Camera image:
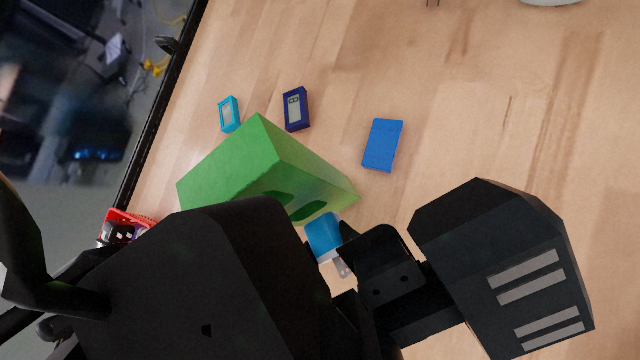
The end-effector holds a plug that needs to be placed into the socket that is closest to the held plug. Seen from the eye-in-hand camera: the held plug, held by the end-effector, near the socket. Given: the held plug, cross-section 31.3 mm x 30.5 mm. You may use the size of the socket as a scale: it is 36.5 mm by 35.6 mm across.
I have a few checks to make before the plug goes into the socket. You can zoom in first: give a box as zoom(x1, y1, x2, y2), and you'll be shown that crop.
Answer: zoom(250, 170, 390, 310)
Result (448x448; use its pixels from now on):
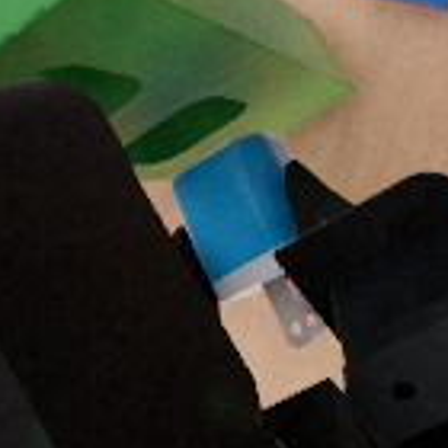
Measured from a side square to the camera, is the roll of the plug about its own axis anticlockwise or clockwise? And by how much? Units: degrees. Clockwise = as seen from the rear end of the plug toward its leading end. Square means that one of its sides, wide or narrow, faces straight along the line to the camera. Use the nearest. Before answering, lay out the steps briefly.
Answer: Across its leading end, its midline runs from (183, 180) to (266, 130)
Square to the camera, that would run from (178, 179) to (269, 133)
So it's rolled about 19° anticlockwise
So: 19° anticlockwise
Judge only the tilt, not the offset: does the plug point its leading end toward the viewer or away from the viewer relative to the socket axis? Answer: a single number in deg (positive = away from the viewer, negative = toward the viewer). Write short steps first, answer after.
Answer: If it were straight, the plug would be seen about 78° from end-on
It's seen about 76° from end-on
Its rear end leans 78 - 76 = 2° toward the viewer, so its leading end points away from the viewer
So: 2
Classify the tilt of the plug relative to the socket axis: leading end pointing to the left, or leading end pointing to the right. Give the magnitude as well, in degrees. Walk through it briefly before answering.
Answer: Leading end at (224, 156)
50 mm back along its center line: (310, 336)
If it were straight, that would be at (314, 333)
The difference has a component of 5.3 px to the left
At about 4.05 px/mm, that's 5.3 / 4.05 = 1.3 mm
Its rear end leans asin(1.3 / 50) = 1° that way, so its leading end points to the right
So: 1° right
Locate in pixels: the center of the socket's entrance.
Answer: (181, 133)
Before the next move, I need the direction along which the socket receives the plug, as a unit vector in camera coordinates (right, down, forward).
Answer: [-0.45, -0.81, 0.37]
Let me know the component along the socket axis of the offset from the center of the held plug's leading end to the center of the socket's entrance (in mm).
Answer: 10.7
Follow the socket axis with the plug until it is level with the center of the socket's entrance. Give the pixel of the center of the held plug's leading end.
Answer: (207, 123)
